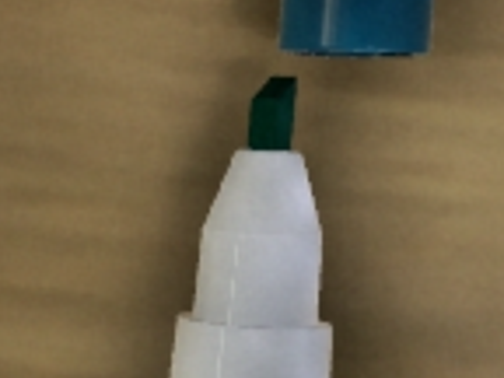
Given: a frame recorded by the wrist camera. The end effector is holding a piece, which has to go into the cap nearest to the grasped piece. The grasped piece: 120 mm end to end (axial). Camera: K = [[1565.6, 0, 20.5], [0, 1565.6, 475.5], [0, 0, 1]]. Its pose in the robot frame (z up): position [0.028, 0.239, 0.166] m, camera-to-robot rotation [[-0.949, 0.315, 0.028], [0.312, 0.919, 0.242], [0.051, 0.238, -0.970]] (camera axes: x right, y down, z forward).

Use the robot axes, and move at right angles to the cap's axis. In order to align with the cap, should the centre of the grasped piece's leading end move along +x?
No

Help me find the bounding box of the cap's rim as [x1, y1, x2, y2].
[285, 50, 420, 57]

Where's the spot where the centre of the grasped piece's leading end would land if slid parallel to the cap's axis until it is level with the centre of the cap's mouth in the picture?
[280, 53]

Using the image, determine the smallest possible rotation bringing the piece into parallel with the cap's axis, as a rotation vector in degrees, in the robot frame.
[-1, 0, 1]

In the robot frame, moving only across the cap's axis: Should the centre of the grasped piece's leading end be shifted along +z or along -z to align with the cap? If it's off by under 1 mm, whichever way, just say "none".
+z

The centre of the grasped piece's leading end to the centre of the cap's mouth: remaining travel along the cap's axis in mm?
2 mm

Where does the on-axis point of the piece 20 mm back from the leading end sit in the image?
[261, 275]

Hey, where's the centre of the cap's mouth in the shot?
[352, 54]

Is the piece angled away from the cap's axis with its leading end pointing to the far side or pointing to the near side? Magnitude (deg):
Far side, 1°

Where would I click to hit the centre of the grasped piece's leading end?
[279, 74]

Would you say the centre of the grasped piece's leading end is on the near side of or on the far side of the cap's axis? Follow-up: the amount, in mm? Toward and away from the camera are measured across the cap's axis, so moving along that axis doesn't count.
Can't tell exactly from this view: probably between 10 mm to the near side and 18 mm to the far side. A closer look or another angle would help.

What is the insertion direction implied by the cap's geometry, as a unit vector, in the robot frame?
[-0.35, -0.94, -0.01]

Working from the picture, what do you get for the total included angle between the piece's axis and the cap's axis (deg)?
2°
